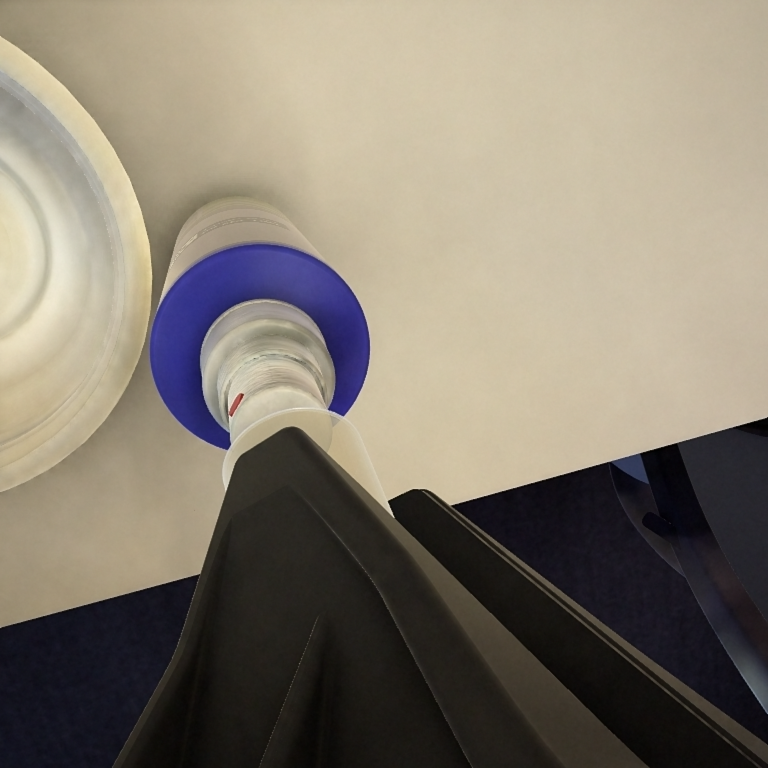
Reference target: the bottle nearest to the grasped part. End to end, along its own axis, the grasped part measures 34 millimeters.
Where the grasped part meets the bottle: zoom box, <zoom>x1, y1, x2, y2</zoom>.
<zoom>170, 320, 390, 540</zoom>
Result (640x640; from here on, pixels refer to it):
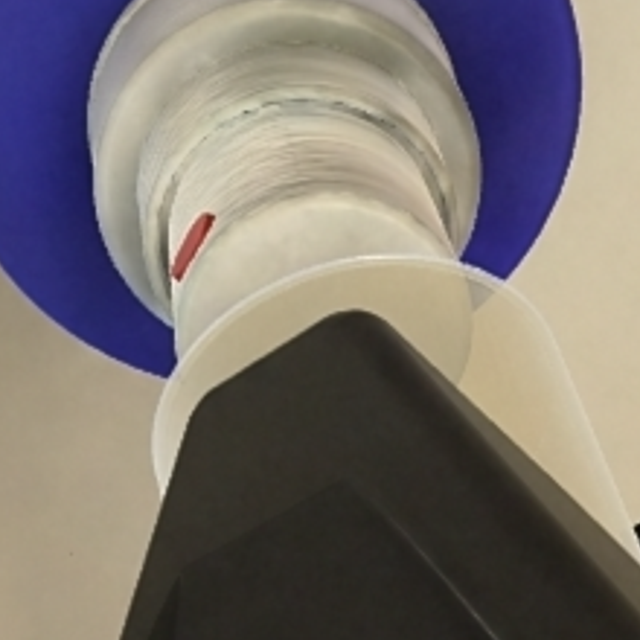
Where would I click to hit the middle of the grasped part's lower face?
(363, 421)
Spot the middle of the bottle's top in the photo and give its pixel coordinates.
(327, 337)
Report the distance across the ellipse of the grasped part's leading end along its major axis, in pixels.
421
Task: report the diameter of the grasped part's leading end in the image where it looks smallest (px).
309
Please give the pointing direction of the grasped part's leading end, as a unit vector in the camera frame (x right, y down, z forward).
[-0.29, -0.56, 0.77]
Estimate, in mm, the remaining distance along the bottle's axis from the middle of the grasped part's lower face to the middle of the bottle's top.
11 mm
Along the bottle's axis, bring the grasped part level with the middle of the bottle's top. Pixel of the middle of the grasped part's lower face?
(341, 340)
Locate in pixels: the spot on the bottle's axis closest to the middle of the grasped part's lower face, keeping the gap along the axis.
(348, 418)
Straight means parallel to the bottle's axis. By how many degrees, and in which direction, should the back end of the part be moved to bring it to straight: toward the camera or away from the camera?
17°, toward the camera
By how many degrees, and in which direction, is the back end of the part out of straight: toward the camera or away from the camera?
17°, away from the camera
